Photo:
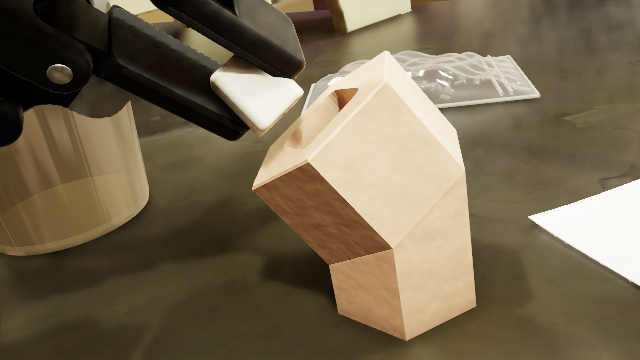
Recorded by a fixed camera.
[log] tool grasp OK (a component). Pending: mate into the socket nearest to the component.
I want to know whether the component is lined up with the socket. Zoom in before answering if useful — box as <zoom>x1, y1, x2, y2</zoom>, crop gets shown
<zoom>200, 40, 400, 240</zoom>
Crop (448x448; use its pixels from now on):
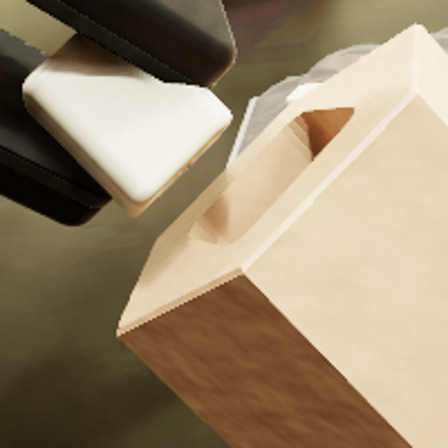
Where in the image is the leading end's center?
(183, 170)
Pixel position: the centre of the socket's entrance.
(268, 174)
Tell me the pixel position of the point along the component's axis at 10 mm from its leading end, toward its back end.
(116, 103)
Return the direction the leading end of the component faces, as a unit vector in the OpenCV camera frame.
[0.70, 0.71, 0.10]
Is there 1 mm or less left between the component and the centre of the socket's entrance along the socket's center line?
No
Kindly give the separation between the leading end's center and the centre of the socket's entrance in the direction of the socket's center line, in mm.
6.1
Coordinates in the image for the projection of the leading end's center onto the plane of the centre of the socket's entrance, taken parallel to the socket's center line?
(221, 211)
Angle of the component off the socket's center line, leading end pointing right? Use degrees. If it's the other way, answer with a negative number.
1
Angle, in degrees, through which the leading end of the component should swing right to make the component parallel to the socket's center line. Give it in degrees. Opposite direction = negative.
-1
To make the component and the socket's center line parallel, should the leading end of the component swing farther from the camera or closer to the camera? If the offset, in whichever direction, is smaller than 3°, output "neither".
Farther
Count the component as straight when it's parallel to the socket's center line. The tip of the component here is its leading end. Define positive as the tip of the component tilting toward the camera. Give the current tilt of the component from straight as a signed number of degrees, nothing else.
10
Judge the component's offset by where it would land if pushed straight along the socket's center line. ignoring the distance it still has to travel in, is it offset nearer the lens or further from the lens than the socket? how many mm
further from the lens, 2.9 mm
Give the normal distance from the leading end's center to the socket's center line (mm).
6.9
